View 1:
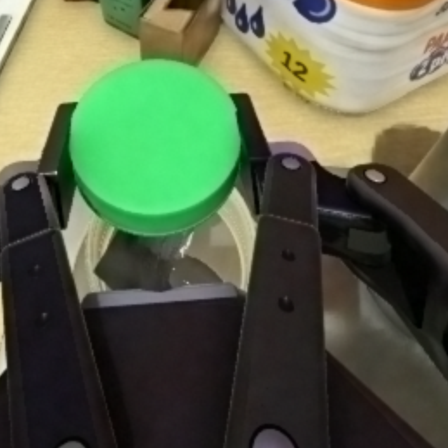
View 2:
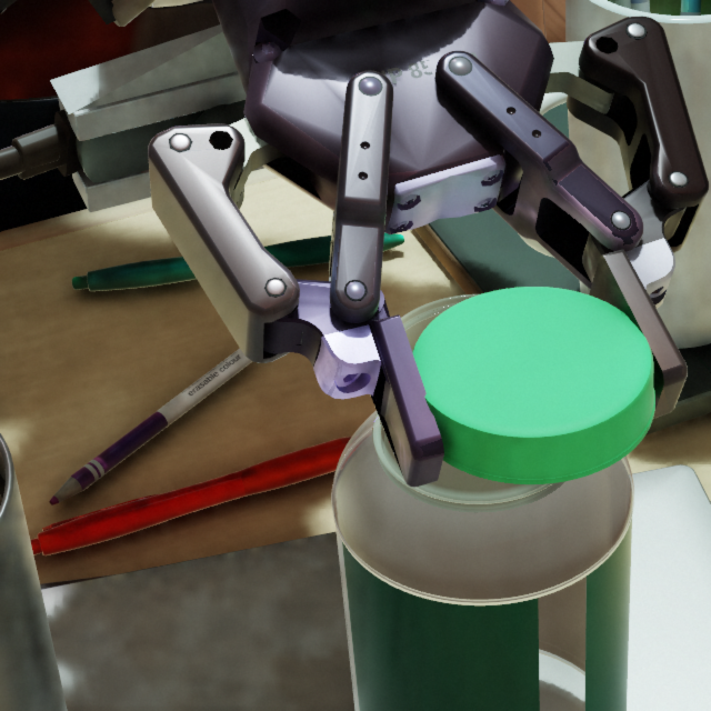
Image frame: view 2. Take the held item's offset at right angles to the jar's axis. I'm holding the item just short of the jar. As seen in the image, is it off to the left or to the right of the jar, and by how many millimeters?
To the right, 13.3 mm

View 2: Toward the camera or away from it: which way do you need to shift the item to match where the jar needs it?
Away

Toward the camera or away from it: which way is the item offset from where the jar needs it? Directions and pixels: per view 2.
Toward
